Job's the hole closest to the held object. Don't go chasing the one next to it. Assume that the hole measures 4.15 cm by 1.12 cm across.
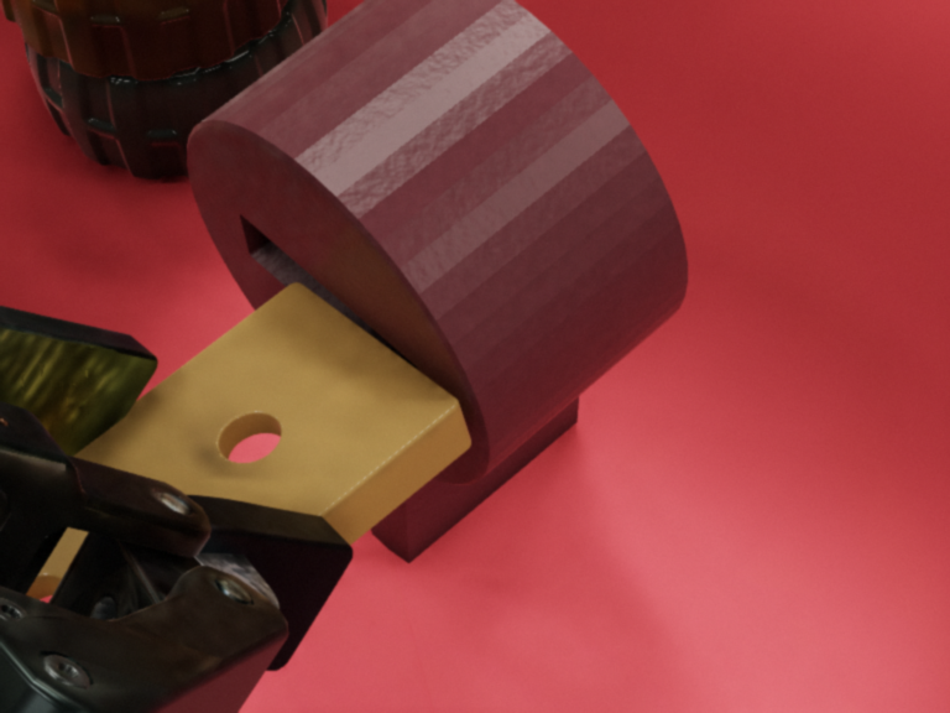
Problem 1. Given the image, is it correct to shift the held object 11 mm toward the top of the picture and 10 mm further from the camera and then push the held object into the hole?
Not yet. Turn the held object 12 deg clockwise, as seen from its back end. Then make that move, and push it straight in.
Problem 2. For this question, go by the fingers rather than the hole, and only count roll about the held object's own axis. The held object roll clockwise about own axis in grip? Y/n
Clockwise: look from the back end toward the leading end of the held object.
no
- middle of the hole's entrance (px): (331, 309)
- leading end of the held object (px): (383, 359)
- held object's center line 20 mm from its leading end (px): (281, 439)
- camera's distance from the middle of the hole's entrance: 36.4 cm
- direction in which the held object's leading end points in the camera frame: [0.74, -0.59, 0.33]
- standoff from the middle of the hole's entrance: 2 mm
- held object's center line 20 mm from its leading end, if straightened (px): (283, 441)
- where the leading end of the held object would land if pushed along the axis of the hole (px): (391, 352)
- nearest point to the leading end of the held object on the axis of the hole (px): (323, 315)
